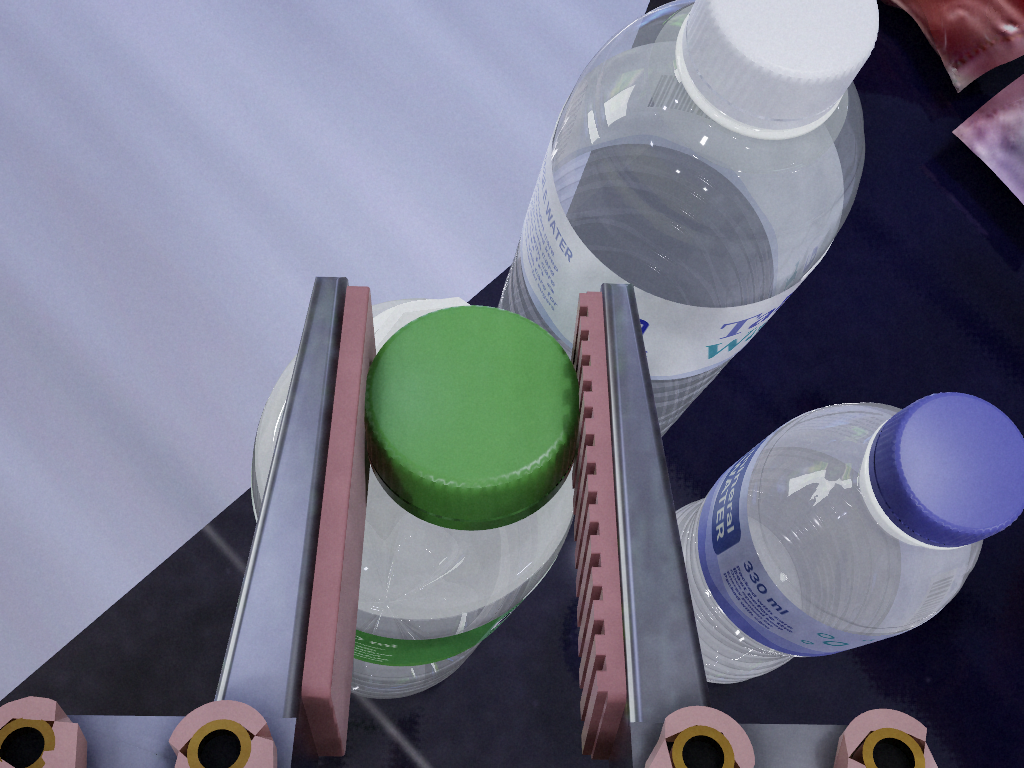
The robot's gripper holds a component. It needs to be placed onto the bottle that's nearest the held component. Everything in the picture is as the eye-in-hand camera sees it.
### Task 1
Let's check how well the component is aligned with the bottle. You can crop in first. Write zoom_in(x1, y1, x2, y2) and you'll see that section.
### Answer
zoom_in(160, 158, 770, 768)
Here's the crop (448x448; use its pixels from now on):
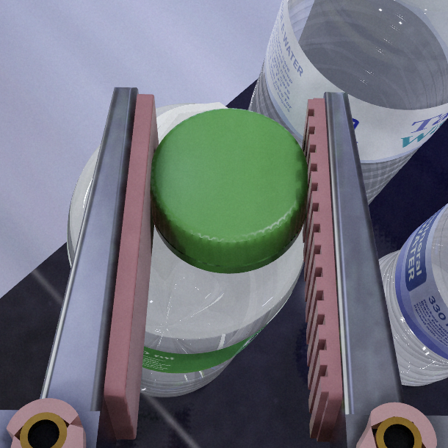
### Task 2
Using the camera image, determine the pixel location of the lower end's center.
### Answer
[229, 203]
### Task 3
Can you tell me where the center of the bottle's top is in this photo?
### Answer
[206, 155]
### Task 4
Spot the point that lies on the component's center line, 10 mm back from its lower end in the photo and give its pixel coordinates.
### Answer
[229, 175]
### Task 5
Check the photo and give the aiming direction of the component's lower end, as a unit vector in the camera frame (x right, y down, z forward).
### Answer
[-0.03, 0.53, 0.85]
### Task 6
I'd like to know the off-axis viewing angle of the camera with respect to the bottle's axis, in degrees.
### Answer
20
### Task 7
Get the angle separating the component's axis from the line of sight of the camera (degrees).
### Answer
30
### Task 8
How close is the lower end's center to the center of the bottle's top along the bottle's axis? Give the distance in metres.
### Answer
0.0087 m
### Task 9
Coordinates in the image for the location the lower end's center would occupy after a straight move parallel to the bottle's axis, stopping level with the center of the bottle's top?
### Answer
[224, 215]
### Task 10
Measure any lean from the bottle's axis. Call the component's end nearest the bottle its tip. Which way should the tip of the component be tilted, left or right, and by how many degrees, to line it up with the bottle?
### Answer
Left, 9 degrees
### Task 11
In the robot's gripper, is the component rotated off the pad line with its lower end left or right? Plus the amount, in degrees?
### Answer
0°
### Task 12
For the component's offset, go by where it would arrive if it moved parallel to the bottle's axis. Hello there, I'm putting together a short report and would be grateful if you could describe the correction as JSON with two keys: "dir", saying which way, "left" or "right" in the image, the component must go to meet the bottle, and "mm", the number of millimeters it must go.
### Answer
{"dir": "left", "mm": 6.8}
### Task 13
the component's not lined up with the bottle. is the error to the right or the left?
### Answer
to the right
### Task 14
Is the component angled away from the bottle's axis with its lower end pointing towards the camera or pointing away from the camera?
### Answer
towards
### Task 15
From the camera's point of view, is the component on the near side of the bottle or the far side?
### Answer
The near side.
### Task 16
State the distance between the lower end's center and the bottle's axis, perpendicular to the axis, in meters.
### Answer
0.0131
